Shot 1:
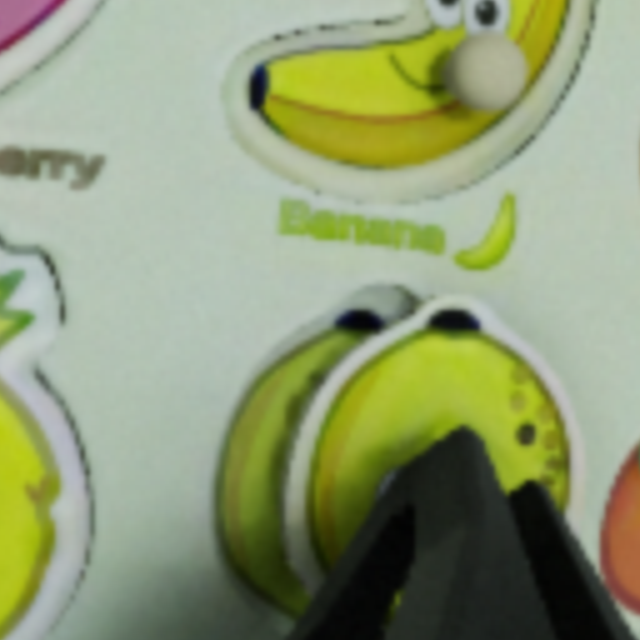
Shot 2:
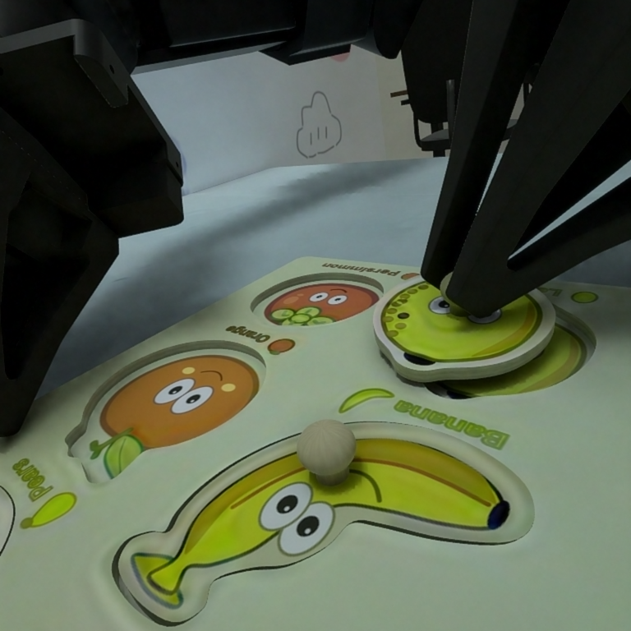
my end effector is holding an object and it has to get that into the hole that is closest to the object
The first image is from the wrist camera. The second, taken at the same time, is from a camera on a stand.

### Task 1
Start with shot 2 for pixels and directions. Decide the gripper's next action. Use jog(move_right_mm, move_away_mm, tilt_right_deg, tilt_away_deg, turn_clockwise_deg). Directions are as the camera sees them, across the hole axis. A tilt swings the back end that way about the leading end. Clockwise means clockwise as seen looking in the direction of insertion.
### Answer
jog(8.5, -4.2, -4, 5, 0)
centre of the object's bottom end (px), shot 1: (434, 489)
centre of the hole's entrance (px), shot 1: (367, 482)
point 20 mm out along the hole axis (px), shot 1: (432, 512)
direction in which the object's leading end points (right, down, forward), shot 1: [-0.45, -0.19, 0.87]
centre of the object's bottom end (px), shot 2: (459, 321)
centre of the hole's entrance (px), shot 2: (491, 338)
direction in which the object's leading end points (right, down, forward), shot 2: [0.15, 0.84, 0.52]
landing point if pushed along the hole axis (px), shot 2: (460, 332)
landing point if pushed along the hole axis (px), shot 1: (422, 484)
